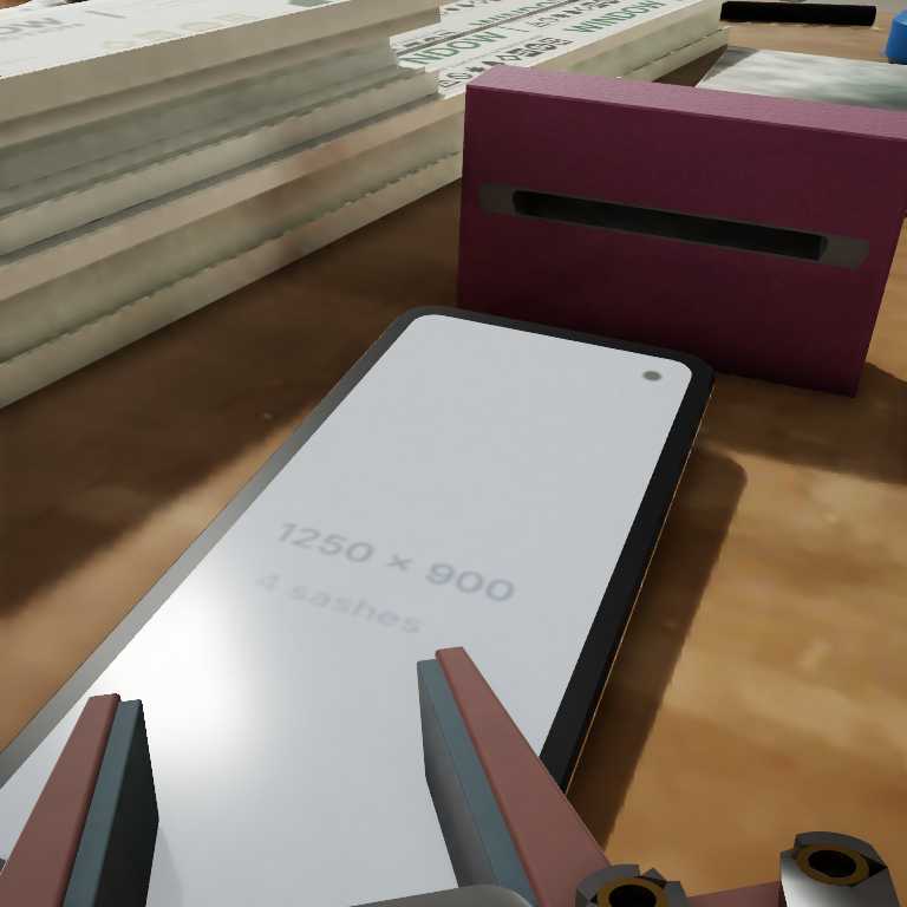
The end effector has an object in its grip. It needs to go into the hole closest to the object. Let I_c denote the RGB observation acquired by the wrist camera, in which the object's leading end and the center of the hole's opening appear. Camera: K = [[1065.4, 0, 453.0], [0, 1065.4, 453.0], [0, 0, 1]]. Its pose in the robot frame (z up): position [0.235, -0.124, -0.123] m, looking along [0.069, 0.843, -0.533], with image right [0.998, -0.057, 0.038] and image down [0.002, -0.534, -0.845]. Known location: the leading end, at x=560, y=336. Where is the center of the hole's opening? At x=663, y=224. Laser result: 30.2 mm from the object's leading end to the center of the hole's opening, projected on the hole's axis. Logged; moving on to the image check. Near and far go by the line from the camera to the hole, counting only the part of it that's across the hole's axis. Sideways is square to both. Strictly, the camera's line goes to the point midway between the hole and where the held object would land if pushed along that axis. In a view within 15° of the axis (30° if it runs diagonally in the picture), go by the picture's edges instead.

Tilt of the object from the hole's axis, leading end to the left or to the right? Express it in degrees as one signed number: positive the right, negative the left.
0
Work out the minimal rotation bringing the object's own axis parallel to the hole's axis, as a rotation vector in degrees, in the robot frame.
[-4, 1, 2]
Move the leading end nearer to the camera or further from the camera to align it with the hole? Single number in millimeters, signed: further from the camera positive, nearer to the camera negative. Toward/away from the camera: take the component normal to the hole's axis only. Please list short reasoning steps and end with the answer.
Leading end at x=560, y=336, hole at x=663, y=224
Gap along the axis ≈ 30.2 mm
Pushed straight in, it lands at x=587, y=293
Its miss has a component of 97.8 px further from the camera
Scale that way ≈ 3.45 px/mm
Offset = 97.8 / 3.45 = 28.3 mm
So: -28.3
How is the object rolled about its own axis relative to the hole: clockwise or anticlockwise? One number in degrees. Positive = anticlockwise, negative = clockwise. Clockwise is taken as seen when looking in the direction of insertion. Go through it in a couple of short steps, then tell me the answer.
Across its leading end, its midline runs from x=435, y=312 to x=694, y=362
Matched to the hole, that would run from x=435, y=311 to x=694, y=363
So it's rolled about 0°
So: 0
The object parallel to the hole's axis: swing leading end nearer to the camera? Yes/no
no
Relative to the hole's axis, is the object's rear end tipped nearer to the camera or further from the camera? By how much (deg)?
4° further
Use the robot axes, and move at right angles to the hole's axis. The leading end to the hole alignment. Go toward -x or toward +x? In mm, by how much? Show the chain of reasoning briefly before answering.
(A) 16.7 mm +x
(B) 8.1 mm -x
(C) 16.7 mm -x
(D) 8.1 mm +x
Move to the right ≈ 8.3 mm, along [0.85, -0.36, -0.37]
Move further from the camera ≈ -28.4 mm, along [-0.34, 0.14, -0.93]
x: 8.3 × 0.85 + -28.4 × -0.34 = 16.7 mm
So: A
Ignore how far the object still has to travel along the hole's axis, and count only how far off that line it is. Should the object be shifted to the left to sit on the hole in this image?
No
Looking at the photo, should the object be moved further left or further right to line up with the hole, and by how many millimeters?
Further right, 8.3 mm
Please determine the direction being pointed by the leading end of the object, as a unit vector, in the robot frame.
[0.41, 0.91, 0.07]
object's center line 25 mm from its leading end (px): x=530, y=383
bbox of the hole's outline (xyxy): [511, 188, 829, 261]
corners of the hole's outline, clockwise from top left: x=513, y=188, x=829, y=236, x=823, y=261, x=511, y=212
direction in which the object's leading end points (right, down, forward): [0.36, -0.54, 0.76]
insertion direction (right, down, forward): [0.33, -0.49, 0.80]
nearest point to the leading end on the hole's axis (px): x=641, y=263
